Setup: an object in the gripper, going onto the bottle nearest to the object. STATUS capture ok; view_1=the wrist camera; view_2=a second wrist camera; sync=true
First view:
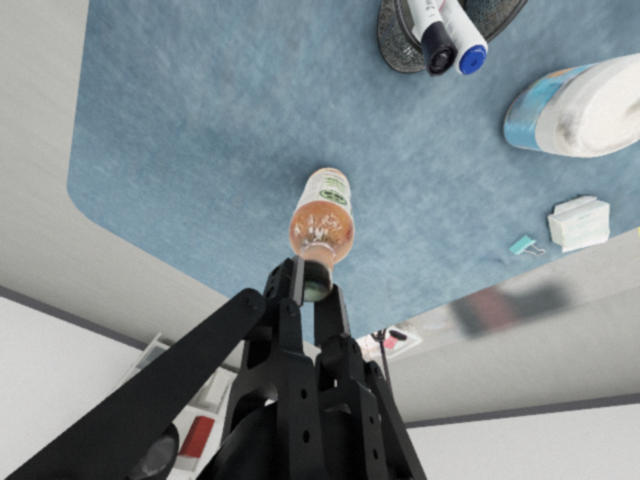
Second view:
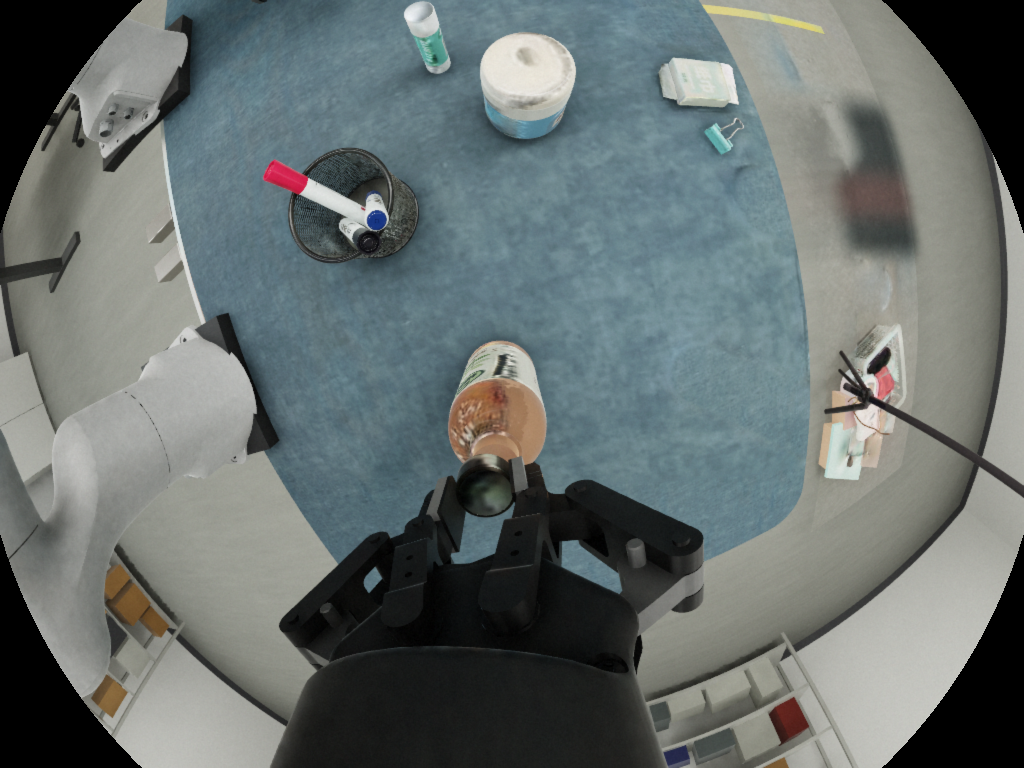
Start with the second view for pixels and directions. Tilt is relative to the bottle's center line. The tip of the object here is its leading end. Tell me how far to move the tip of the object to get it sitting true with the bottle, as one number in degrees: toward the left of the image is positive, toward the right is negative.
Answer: -3.2°
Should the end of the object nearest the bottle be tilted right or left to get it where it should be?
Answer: right
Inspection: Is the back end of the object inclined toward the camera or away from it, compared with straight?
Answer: The back end is inclined 3.2° toward the camera.
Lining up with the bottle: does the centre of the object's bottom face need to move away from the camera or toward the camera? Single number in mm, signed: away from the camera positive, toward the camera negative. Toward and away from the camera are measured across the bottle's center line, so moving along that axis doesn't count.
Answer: -1.6
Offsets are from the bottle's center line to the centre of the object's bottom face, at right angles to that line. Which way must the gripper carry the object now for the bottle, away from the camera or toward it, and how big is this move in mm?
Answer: Toward the camera, 1.6 mm.
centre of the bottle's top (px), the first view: (316, 266)
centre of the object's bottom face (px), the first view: (310, 273)
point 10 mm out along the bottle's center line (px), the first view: (315, 275)
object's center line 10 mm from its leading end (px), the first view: (310, 284)
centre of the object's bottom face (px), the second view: (486, 479)
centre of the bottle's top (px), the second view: (495, 465)
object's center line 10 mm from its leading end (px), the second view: (486, 489)
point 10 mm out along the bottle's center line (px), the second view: (494, 475)
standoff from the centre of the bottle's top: 11.5 mm
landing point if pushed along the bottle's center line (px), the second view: (487, 467)
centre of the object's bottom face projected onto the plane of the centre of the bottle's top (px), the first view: (312, 263)
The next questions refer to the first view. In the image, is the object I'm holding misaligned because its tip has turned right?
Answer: No
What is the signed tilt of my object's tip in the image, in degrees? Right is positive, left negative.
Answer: -4.4°
